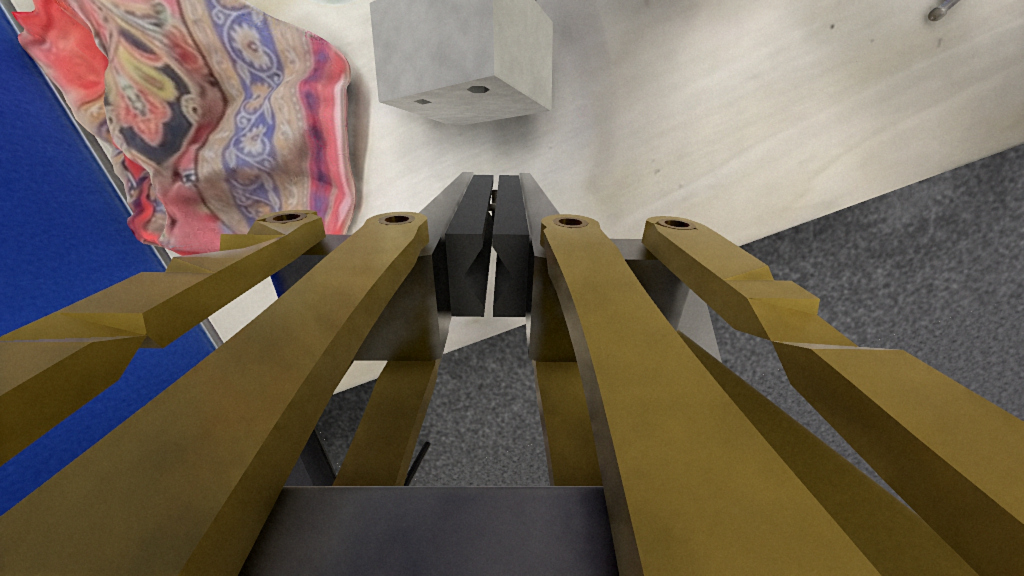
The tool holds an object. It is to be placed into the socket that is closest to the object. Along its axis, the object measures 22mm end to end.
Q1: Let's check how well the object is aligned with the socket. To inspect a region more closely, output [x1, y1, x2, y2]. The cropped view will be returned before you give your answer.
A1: [420, 50, 590, 220]
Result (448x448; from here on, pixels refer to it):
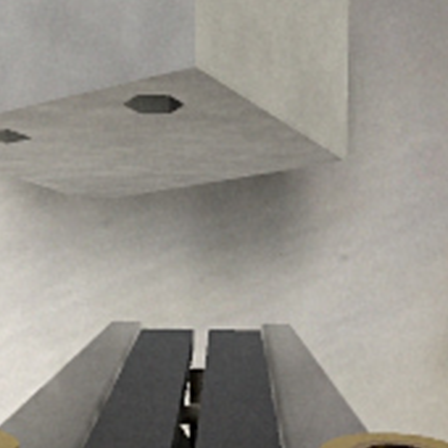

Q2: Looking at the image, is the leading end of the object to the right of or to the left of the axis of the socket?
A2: Right
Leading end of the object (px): (199, 368)
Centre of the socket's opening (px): (153, 104)
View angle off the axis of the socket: 72.6 degrees
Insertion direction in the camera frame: [-0.01, -0.97, -0.23]
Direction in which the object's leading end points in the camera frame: [0.00, -0.98, -0.19]
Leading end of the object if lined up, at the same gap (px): (162, 368)
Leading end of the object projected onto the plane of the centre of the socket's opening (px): (193, 109)
